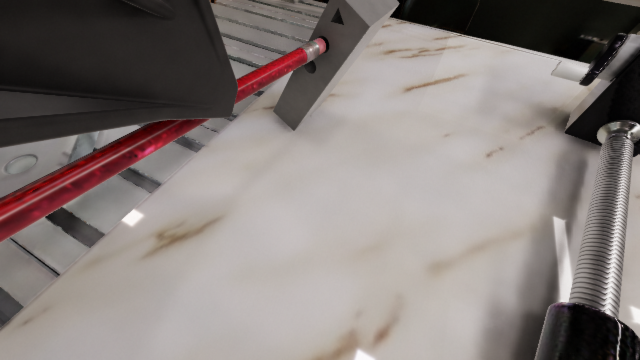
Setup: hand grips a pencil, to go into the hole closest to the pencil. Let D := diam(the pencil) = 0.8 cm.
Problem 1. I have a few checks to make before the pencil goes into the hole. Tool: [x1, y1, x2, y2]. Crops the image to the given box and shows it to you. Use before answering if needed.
[260, 0, 360, 100]
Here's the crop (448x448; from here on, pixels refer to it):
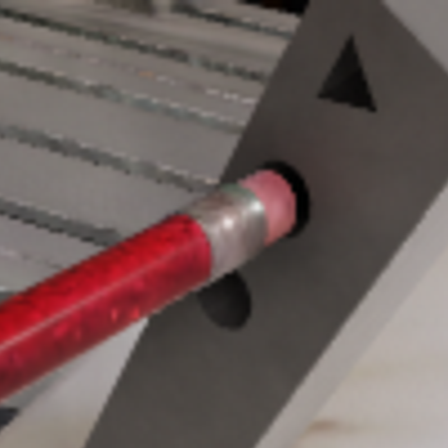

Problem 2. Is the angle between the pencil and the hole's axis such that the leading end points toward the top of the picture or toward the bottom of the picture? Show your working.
Leading end at (274, 202)
30 mm back along its center line: (125, 284)
If it were straight, that would be at (128, 304)
The difference has a component of 18.6 px toward the top of the picture
At about 10.6 px/mm, that's 18.6 / 10.6 = 1.8 mm
Its back end leans asin(1.8 / 30) = 3° that way, so its leading end points toward the bottom of the picture
Final answer: Down

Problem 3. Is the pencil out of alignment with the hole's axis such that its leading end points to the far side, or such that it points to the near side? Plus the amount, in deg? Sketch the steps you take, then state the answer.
If it were straight, the pencil would be seen about 37° from end-on
It's seen about 35° from end-on
Its back end leans 37 - 35 = 2° to the near side, so its leading end points to the far side
Final answer: Far side, 2°

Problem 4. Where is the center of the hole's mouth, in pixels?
(279, 200)

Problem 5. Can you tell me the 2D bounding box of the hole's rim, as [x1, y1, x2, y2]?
[248, 159, 311, 239]

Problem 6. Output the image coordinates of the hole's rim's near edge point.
(305, 182)

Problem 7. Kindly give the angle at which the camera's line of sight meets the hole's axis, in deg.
36°

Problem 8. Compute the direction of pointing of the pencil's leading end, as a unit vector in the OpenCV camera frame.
[0.52, -0.62, 0.59]

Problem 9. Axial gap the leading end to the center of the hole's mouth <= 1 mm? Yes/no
Yes

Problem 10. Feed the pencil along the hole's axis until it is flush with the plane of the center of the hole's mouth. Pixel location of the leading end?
(278, 200)

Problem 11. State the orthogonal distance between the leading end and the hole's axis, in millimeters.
0.2 mm
